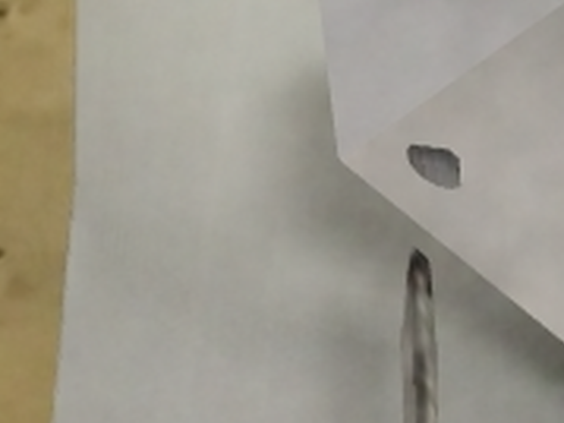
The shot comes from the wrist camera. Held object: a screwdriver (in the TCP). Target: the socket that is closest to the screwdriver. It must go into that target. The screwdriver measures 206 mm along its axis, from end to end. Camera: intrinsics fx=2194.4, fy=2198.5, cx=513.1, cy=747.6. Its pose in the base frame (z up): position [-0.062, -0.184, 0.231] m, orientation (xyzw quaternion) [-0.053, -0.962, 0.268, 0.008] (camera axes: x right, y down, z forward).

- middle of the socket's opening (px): (437, 165)
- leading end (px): (418, 253)
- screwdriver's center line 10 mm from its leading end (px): (419, 322)
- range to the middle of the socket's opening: 23.4 cm
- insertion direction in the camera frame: [-0.13, -0.85, 0.51]
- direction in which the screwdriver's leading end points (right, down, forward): [-0.04, -0.84, 0.54]
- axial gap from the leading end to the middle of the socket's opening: 0.8 mm
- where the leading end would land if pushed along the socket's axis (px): (417, 248)
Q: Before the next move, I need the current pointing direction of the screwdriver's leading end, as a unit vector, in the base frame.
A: [-0.07, -1.00, -0.03]
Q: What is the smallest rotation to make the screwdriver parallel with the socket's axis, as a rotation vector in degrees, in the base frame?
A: [-2, 0, 5]
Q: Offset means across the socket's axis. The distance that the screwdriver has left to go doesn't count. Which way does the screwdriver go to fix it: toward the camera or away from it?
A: Toward the camera, 11.4 mm.
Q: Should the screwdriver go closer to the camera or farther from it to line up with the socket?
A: Closer
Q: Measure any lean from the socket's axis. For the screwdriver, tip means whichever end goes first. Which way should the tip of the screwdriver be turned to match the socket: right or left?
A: Left
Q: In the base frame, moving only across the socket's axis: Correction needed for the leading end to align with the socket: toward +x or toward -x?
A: -x
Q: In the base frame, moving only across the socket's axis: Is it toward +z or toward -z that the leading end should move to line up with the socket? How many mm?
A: 11.6 mm +z
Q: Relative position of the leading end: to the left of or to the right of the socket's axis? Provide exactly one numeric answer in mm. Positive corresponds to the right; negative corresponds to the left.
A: -3.3
